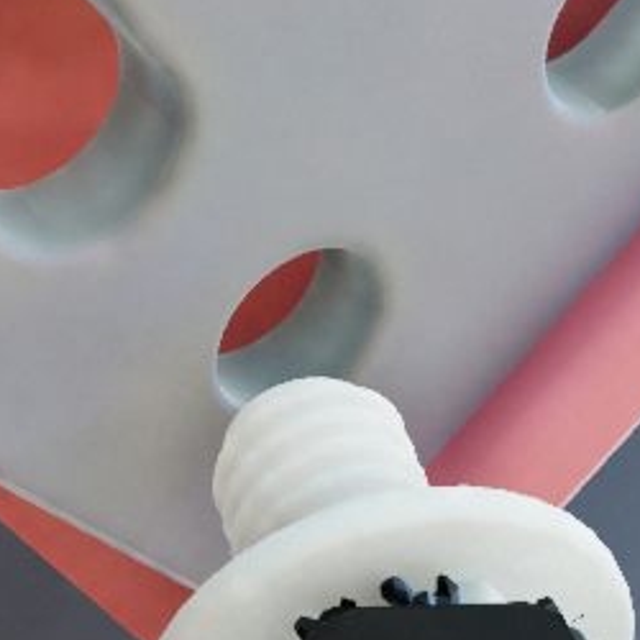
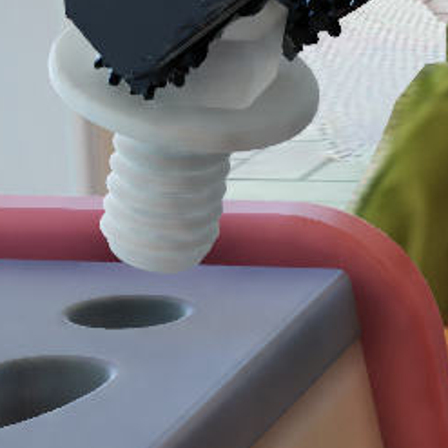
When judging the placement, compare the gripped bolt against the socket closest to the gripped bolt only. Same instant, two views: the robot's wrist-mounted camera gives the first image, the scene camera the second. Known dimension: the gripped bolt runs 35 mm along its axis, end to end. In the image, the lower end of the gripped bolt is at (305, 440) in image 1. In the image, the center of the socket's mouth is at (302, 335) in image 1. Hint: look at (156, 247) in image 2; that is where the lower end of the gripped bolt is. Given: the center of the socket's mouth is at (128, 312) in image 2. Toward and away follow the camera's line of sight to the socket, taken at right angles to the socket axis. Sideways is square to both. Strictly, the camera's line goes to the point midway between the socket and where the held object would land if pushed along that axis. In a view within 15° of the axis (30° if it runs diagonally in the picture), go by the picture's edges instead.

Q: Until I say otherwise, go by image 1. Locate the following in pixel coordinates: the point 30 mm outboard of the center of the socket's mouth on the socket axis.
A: (539, 560)

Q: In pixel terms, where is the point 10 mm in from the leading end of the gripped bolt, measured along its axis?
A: (339, 533)

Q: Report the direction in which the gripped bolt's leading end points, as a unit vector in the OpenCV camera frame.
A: [-0.26, -0.65, 0.72]

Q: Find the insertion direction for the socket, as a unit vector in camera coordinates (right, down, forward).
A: [-0.57, -0.54, 0.62]

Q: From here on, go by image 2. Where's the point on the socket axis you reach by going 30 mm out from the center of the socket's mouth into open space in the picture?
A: (113, 84)

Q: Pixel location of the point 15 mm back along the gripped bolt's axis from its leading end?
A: (173, 143)

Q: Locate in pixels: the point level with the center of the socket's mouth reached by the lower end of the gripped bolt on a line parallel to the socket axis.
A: (161, 319)

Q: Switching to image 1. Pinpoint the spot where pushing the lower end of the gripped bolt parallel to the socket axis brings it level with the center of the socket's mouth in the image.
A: (238, 372)

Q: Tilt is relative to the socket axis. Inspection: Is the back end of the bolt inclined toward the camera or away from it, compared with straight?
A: The back end is inclined 10° toward the camera.

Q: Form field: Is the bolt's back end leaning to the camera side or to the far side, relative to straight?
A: The back end leans 10° to the camera side.

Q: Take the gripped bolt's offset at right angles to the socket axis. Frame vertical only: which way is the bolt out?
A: Toward the bottom

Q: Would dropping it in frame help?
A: No

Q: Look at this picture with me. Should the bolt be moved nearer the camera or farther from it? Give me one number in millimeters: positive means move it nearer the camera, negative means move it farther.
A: -2.4 mm

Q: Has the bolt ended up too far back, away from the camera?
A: No

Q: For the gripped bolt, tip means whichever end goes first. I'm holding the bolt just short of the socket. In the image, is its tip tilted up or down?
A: Up

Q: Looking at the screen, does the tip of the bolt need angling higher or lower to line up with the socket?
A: Lower

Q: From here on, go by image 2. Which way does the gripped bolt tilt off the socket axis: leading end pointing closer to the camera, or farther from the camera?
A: Farther

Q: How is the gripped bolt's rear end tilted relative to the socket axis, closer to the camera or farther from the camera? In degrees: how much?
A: 16 deg closer
